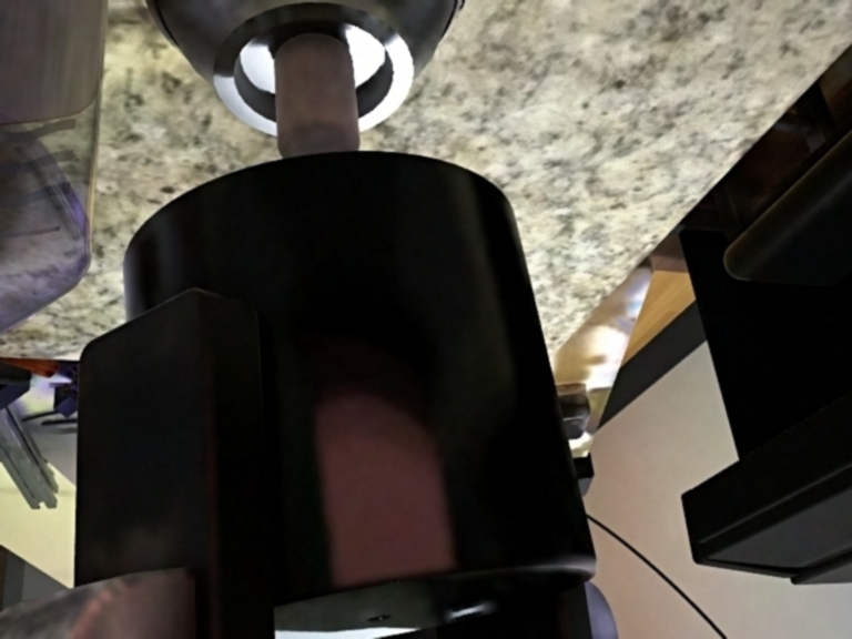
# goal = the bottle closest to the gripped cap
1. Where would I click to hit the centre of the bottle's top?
(319, 151)
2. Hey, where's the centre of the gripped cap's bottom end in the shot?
(325, 259)
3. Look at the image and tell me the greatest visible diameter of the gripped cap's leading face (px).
394
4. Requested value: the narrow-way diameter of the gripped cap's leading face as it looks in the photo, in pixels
183
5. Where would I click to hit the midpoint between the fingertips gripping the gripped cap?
(346, 350)
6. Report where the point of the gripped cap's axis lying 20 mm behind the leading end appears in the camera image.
(345, 400)
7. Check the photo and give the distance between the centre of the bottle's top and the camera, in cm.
14.1 cm
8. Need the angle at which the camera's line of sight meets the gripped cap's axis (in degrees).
62.9
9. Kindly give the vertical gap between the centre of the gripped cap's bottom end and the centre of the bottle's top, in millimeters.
19.3
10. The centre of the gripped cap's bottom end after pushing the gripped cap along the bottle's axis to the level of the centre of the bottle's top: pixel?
(317, 144)
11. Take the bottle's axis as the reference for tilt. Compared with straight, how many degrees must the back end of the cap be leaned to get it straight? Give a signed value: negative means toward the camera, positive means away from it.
-4.4°
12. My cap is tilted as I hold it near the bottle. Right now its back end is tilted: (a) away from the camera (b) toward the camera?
a
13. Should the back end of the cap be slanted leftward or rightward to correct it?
It should be slanted leftward.
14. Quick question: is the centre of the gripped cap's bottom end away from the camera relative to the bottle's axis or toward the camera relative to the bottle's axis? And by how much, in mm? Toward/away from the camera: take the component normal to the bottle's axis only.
1.8 mm toward
